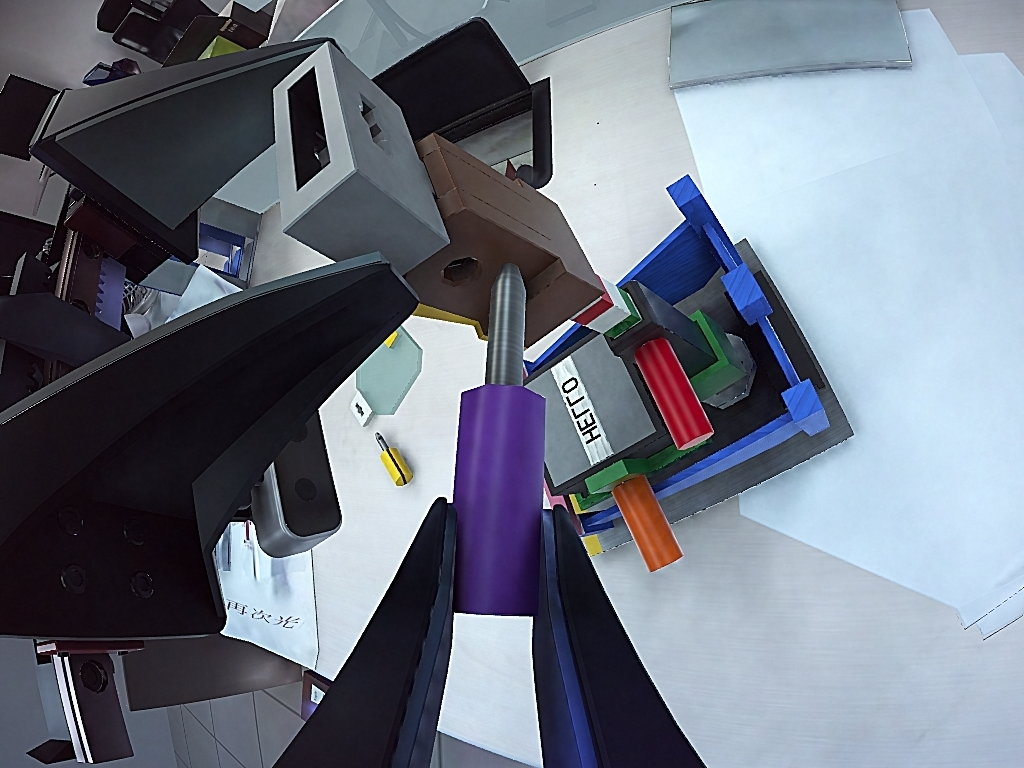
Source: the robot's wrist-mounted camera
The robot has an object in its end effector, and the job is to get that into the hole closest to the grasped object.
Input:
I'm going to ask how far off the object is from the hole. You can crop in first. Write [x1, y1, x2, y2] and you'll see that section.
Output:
[370, 150, 630, 410]
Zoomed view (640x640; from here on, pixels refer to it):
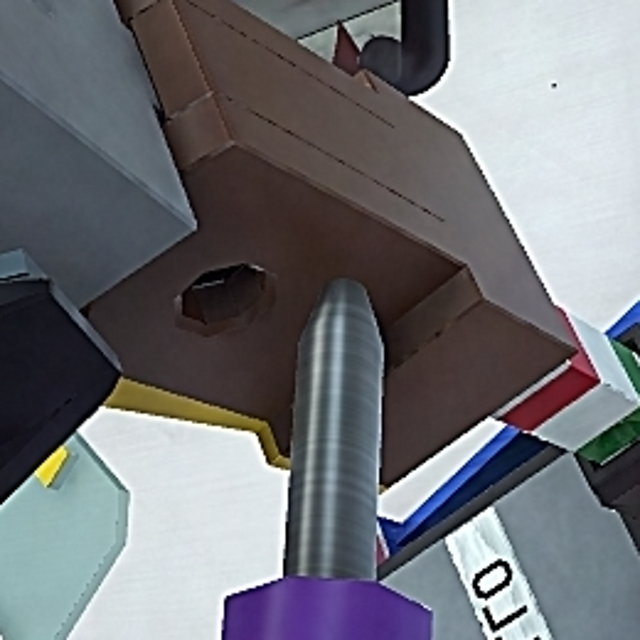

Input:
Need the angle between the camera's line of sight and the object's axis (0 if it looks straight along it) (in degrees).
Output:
53°

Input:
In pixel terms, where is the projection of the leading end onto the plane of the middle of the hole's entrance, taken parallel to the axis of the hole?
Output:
[335, 269]

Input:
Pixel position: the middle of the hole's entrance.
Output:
[225, 300]

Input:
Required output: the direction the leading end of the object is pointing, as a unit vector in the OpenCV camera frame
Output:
[0.04, -0.91, 0.41]

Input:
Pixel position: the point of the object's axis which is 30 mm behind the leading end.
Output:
[326, 617]

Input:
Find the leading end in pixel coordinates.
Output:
[344, 289]

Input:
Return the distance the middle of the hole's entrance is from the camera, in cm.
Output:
11.1 cm

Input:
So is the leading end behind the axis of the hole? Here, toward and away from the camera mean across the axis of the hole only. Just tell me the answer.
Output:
yes

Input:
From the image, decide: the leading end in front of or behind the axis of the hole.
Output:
behind

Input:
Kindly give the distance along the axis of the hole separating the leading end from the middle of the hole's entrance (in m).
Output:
0.002 m

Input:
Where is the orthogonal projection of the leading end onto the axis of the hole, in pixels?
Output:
[233, 320]
